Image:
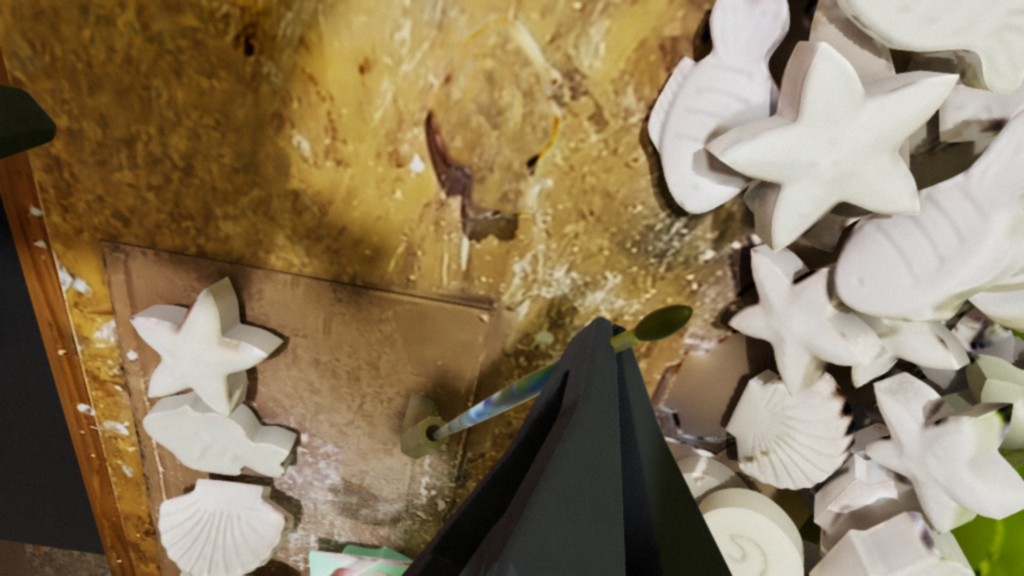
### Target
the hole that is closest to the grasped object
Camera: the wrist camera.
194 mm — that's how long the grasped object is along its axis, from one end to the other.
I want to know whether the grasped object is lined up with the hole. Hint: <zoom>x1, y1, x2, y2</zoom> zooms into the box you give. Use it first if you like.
<zoom>390, 380, 490, 480</zoom>
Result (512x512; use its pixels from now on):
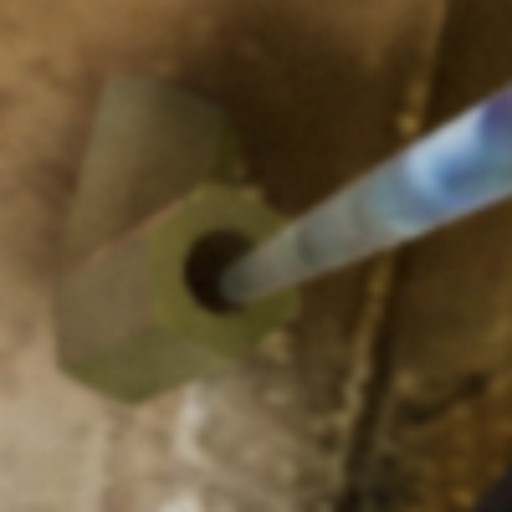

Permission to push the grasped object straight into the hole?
No. Swing the grasped object's back end 6.0 degrees away from the camera, pivoting on its leading end. Move the grasped object 1.6 mm up in the image. Then guide it straight in.

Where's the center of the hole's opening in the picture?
(224, 271)

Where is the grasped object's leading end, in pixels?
(238, 283)

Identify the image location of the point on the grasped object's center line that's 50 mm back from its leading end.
(393, 205)

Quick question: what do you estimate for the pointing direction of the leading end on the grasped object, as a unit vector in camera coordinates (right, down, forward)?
[-0.36, 0.34, 0.87]

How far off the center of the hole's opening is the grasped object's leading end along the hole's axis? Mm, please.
2.5 mm

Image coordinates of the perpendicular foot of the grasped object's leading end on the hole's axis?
(233, 267)

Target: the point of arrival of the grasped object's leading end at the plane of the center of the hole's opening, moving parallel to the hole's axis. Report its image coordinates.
(229, 287)
